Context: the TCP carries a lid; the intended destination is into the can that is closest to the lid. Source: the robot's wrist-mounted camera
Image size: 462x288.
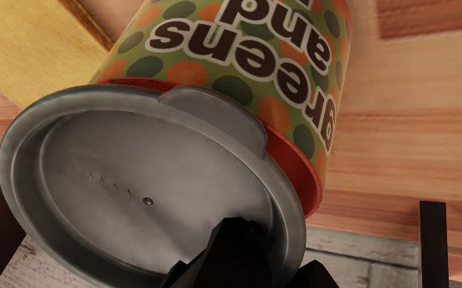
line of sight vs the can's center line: 65.2°
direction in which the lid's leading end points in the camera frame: [0.23, -0.57, 0.79]

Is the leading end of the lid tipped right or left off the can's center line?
left

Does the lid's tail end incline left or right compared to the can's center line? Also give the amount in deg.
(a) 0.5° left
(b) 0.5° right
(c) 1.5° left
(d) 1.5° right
d
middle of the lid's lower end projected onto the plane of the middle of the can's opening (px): [174, 156]
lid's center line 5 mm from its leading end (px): [144, 220]

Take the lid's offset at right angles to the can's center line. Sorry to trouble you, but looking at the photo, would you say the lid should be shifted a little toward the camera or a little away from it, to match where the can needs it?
away

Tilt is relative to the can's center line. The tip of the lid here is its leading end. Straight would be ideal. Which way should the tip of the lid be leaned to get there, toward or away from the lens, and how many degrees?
Toward the lens, 21.1°

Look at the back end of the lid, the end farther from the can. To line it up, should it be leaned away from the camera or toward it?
Away

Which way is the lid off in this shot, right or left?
It's off to the left.

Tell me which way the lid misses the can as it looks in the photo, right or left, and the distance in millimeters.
Left, 4.7 millimeters
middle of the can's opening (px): [189, 168]
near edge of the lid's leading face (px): [189, 110]
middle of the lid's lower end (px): [152, 203]
